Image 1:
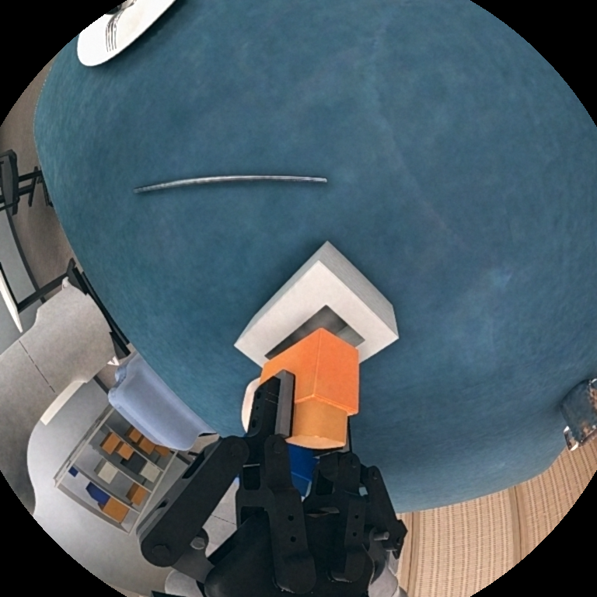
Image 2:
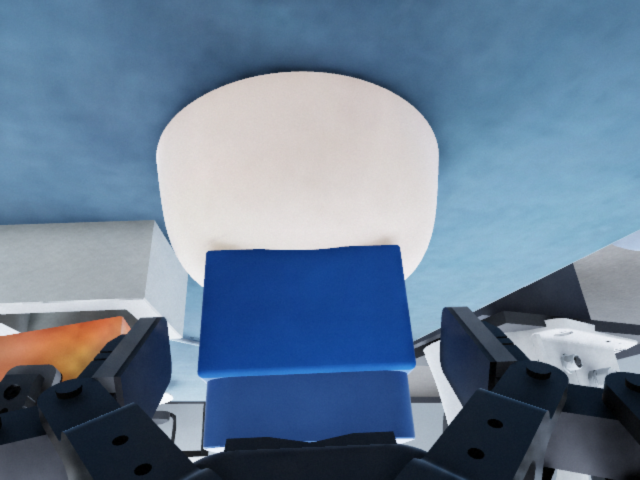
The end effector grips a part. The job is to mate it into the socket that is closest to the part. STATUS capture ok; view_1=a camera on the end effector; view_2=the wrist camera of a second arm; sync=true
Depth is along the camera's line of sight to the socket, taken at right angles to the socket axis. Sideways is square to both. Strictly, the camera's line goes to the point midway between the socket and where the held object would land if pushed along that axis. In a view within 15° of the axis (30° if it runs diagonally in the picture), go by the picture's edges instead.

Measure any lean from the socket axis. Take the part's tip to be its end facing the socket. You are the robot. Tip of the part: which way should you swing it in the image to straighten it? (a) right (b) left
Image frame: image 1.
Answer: a
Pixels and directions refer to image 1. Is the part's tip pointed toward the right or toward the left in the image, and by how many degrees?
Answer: Toward the left, 7.2°
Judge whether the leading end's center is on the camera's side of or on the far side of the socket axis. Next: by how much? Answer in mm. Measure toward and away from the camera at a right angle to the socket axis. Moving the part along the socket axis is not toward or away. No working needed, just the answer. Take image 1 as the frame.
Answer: camera's side, 0.2 mm
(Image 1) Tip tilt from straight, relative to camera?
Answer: 13.5° toward the camera.
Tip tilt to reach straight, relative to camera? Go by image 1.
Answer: 13.5° away from the camera.
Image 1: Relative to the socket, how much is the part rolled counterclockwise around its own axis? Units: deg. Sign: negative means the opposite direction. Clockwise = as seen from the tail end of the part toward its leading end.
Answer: 0.4
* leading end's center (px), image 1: (307, 358)
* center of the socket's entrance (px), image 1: (310, 349)
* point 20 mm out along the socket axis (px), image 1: (304, 370)
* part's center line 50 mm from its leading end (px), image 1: (295, 433)
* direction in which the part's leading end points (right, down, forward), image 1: [0.14, -0.69, 0.71]
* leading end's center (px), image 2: (69, 341)
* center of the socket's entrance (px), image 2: (72, 322)
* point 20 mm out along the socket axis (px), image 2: (64, 362)
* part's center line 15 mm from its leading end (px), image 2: (64, 369)
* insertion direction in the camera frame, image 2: [-0.05, -0.89, 0.45]
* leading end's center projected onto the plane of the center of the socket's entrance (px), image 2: (73, 323)
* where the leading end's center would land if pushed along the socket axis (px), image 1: (310, 349)
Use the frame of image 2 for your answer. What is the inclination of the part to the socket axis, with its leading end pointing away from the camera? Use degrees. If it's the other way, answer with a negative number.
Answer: 15.2
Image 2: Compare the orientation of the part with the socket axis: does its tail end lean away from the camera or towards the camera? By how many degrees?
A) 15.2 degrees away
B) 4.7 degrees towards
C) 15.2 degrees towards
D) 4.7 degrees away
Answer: C
